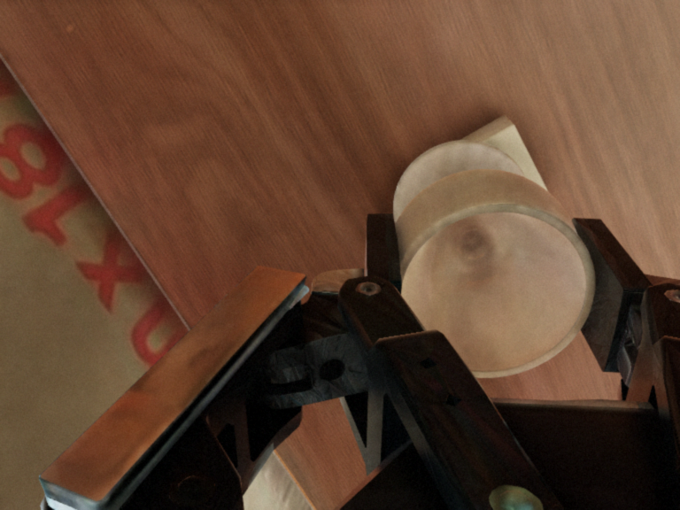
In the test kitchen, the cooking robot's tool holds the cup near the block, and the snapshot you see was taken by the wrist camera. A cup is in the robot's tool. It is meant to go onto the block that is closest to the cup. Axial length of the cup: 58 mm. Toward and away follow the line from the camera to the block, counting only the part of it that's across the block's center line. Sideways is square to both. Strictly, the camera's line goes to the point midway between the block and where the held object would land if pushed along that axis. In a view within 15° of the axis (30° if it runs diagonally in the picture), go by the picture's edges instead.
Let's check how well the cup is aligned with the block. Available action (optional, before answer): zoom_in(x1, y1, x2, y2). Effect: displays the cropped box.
zoom_in(300, 20, 660, 380)
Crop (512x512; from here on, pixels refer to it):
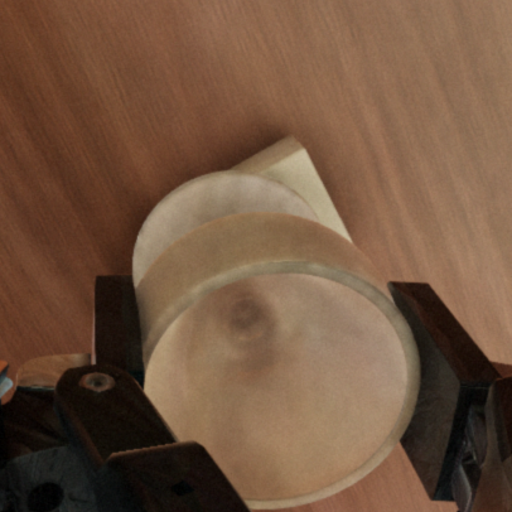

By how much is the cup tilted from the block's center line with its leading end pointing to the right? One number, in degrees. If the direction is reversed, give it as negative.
2

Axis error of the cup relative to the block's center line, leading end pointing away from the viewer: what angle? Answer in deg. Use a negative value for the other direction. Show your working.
If it were straight, the cup would be seen about 21° from end-on
It's seen about 23° from end-on
Its back end leans 23 - 21 = 2° away from the viewer, so its leading end points toward the viewer
=> -2

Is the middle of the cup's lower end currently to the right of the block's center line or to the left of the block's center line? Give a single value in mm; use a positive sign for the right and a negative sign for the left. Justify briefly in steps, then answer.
Leading end at (227, 261), block at (273, 237)
Gap along the axis ≈ 3.6 mm
Pushed straight on, it lands at (225, 255)
Its miss has a component of 50.7 px to the left
Scale that way ≈ 4.66 px/mm
Offset = 50.7 / 4.66 = 10.9 mm
=> -10.9

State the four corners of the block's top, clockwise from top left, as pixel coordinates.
(182, 215), (305, 146), (362, 259), (243, 322)

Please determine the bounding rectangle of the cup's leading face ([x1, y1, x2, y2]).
[132, 168, 324, 345]

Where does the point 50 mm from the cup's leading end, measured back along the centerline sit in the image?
(266, 372)

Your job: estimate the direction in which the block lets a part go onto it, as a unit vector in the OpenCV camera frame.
[0.03, -0.40, 0.91]

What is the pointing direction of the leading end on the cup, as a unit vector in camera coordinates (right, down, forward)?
[0.04, -0.45, 0.89]

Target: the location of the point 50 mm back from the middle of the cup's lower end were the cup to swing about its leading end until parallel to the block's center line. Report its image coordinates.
(270, 359)

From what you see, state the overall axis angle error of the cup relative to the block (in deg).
3°

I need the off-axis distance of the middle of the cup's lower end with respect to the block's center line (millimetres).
11.0 mm
